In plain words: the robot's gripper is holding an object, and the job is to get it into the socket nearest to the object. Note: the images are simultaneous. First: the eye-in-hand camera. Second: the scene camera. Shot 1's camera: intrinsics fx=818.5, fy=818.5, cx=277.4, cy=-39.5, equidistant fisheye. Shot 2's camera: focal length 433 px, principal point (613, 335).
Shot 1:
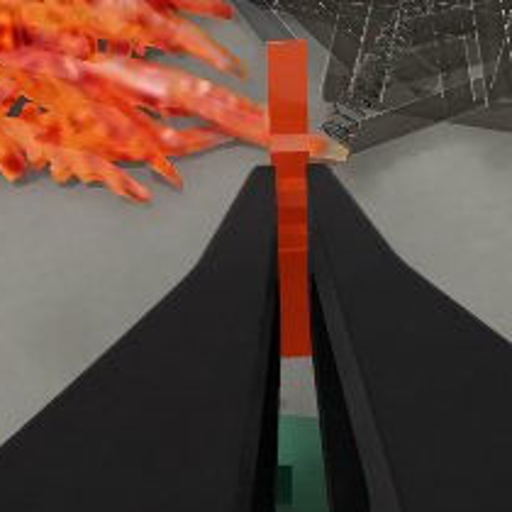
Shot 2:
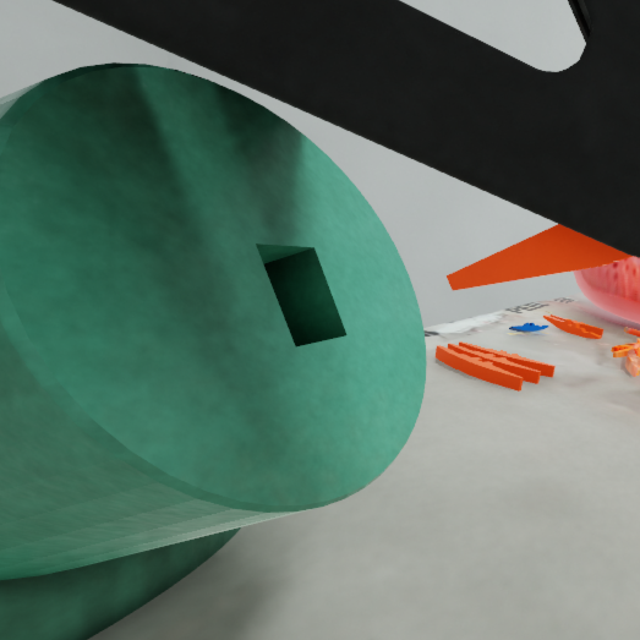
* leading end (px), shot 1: (295, 354)
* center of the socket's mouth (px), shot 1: (264, 484)
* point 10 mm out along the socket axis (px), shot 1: (262, 430)
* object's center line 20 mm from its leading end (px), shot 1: (292, 235)
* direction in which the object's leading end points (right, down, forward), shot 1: [0.03, 1.00, 0.05]
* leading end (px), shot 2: (461, 283)
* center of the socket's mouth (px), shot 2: (305, 293)
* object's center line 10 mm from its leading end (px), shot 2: (549, 244)
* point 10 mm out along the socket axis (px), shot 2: (381, 270)
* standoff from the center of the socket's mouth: 20.9 mm
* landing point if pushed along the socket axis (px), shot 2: (283, 337)
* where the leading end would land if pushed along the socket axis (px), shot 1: (299, 468)

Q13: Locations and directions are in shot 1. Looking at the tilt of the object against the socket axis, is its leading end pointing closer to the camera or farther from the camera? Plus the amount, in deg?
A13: 6° farther

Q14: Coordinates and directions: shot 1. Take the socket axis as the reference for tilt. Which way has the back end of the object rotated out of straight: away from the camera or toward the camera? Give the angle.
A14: Toward the camera, 6°

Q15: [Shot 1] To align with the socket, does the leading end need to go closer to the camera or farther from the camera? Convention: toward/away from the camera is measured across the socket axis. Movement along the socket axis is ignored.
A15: closer

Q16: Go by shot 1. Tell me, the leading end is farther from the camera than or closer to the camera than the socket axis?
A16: farther
